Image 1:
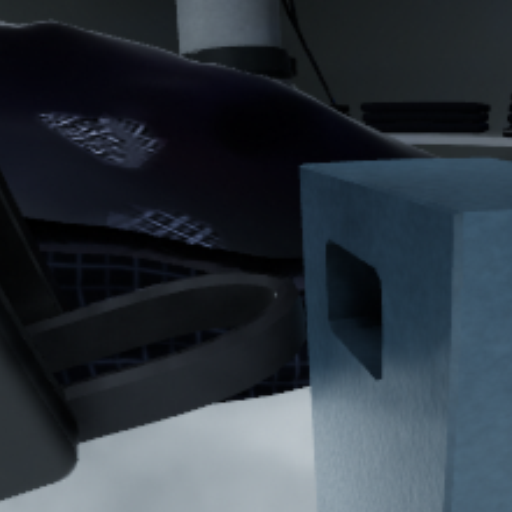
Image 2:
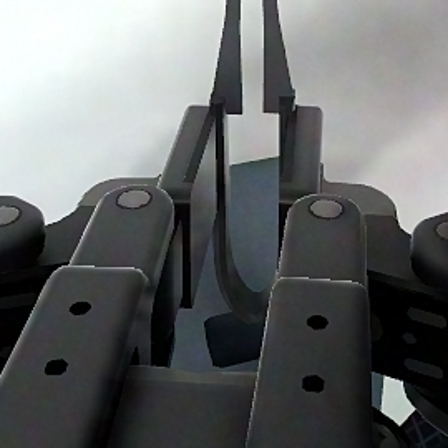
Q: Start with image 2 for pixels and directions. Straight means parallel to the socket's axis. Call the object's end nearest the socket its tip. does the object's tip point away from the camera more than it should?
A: no
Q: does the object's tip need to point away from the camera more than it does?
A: yes
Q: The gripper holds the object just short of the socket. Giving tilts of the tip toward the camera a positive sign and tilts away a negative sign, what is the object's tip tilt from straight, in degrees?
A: +9°
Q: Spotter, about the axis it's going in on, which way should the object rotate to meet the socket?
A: Counterclockwise
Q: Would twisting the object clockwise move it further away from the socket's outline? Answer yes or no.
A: Yes
